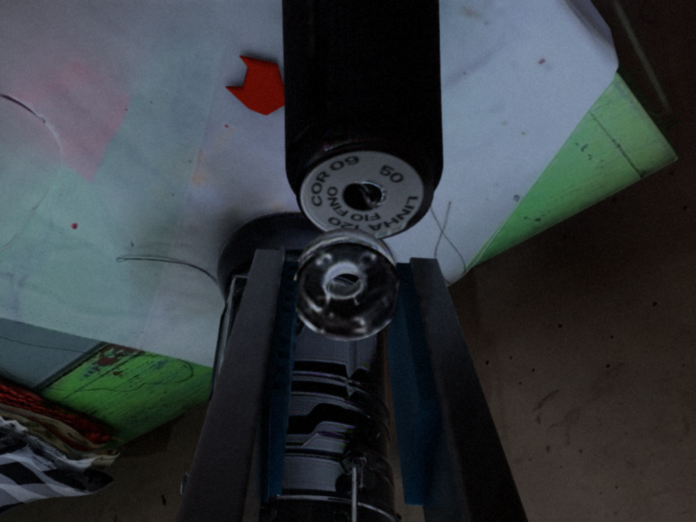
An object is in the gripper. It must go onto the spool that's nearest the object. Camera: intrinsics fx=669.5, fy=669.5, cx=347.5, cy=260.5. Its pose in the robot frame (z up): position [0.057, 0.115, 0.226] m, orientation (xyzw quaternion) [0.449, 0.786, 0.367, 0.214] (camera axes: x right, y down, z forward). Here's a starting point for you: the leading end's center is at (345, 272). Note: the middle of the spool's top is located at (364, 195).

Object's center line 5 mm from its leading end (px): (346, 283)
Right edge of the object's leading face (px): (395, 271)
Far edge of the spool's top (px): (364, 241)
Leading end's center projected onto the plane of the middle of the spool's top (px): (346, 202)

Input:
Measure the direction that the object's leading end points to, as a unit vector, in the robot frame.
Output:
[0.38, 0.19, -0.90]

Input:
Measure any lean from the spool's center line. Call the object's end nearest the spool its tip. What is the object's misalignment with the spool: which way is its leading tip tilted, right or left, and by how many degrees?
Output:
Left, 2 degrees

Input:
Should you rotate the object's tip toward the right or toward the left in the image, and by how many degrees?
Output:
Toward the right, 2°

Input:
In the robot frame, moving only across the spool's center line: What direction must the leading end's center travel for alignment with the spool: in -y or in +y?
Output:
+y

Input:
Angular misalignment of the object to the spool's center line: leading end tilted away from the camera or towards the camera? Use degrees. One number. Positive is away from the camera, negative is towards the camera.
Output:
25

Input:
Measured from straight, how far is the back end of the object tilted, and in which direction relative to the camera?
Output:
25°, toward the camera

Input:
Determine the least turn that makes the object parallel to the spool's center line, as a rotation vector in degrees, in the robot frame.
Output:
[-11, 23, 0]

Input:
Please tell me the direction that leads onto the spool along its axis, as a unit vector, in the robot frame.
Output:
[0.00, 0.00, -1.00]

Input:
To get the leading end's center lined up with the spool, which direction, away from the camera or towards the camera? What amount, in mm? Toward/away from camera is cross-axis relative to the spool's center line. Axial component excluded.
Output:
2.3 mm towards

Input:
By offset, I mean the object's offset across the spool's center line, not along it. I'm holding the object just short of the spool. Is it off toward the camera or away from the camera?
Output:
It's off away from the camera.

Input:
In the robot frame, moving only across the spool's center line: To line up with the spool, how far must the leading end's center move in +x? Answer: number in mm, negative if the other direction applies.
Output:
-4.2
